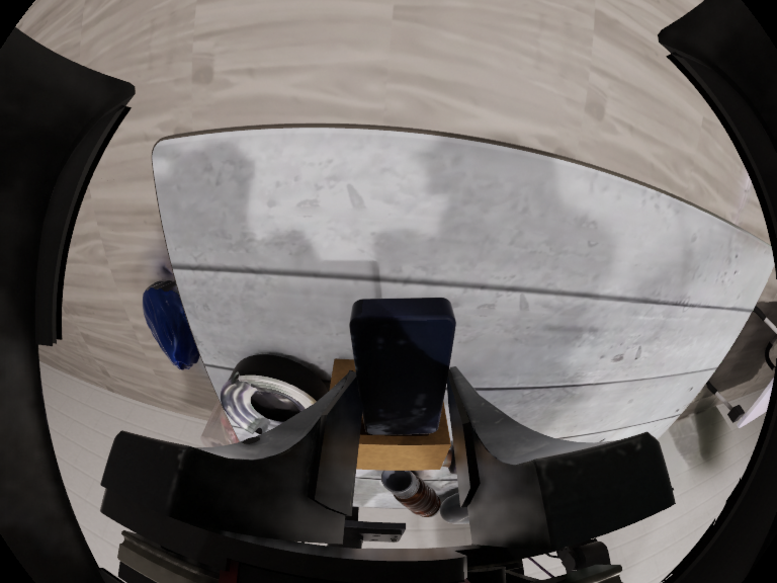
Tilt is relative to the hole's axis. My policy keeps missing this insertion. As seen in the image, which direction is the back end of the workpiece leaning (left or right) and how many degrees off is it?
Left, 5 degrees

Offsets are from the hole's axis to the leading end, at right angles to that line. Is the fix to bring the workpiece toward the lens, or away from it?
Away from the lens, 2 mm.

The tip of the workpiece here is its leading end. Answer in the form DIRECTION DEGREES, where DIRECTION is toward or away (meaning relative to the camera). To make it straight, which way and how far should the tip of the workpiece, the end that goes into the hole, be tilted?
toward 4

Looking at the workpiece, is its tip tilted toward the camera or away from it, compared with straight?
away

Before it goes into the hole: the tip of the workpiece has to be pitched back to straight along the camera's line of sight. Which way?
Toward the lens

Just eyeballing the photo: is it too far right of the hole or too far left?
It's too far right.

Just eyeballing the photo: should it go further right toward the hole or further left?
It should go further left.

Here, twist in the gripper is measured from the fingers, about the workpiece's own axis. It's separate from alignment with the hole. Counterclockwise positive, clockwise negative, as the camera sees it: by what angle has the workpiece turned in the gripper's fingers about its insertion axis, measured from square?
2°
